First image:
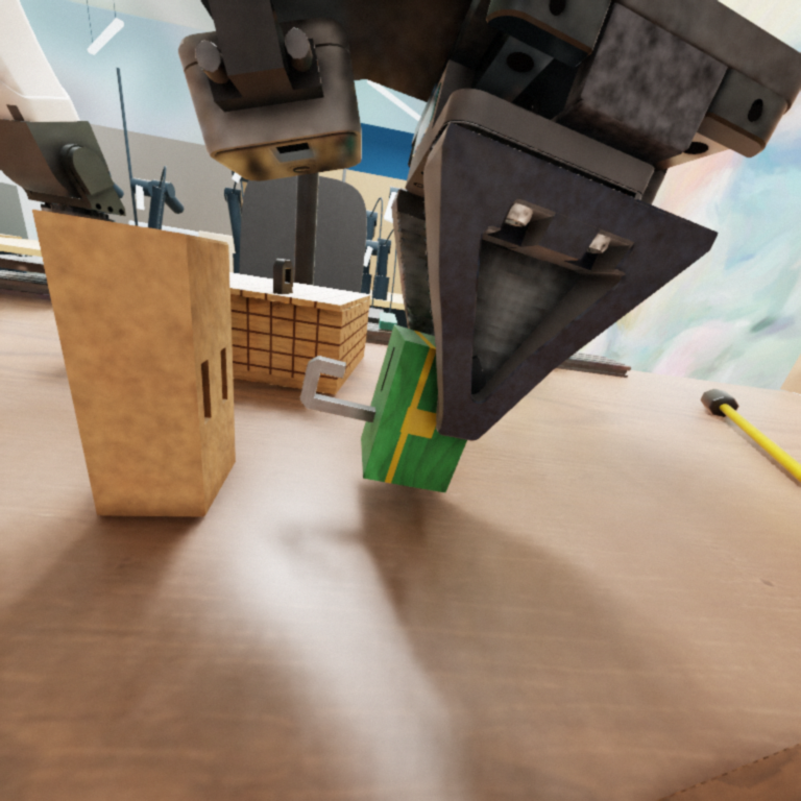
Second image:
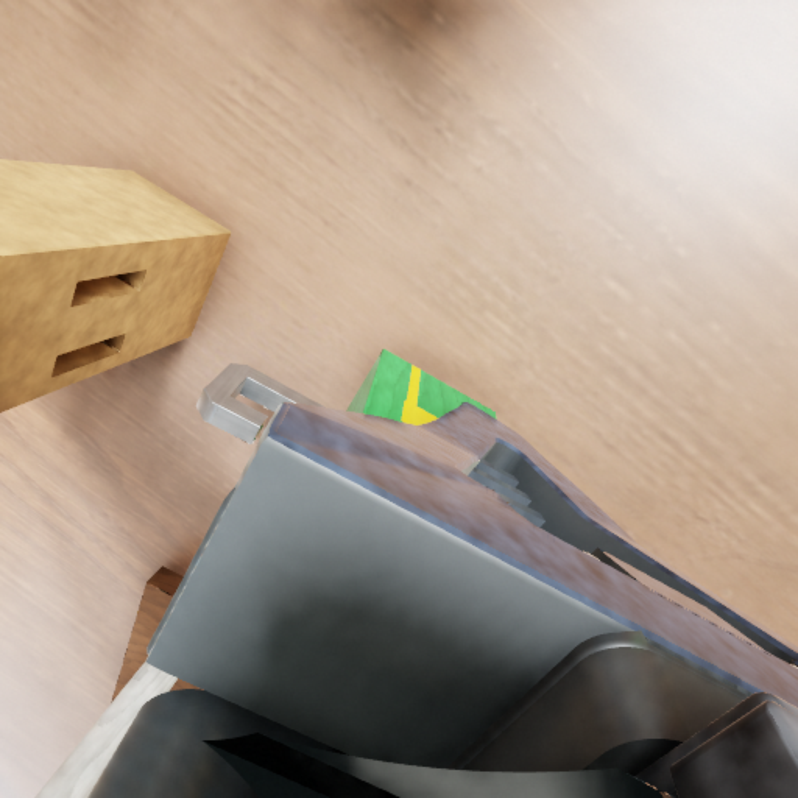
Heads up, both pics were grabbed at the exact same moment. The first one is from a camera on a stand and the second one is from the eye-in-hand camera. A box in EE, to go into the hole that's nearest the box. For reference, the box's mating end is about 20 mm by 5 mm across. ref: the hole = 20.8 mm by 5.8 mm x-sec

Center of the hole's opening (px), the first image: (224, 376)
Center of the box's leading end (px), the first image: (304, 380)
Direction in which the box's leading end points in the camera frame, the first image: [-0.95, -0.23, -0.23]
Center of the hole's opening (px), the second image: (111, 287)
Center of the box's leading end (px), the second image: (213, 383)
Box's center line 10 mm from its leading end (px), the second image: (256, 406)
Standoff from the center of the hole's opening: 29.3 mm
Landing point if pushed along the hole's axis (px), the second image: (95, 310)
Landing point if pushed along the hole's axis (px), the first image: (219, 372)
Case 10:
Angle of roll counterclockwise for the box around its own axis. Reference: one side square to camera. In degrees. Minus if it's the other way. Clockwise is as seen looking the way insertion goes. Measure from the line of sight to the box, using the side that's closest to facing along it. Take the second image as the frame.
32
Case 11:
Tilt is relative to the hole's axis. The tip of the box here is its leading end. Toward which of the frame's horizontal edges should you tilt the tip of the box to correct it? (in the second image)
Toward the top edge
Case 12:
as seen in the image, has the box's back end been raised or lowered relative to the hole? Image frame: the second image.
it's been raised.
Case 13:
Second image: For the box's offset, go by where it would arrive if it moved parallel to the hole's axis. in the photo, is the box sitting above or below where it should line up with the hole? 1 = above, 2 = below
2
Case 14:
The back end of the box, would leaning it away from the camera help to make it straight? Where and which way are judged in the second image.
No
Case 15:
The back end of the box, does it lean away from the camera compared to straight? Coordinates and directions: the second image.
Yes
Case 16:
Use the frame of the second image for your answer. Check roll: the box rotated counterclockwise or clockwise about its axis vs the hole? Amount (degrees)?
0°
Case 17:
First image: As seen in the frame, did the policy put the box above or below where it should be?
Above
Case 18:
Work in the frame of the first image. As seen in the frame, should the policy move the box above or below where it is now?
Below
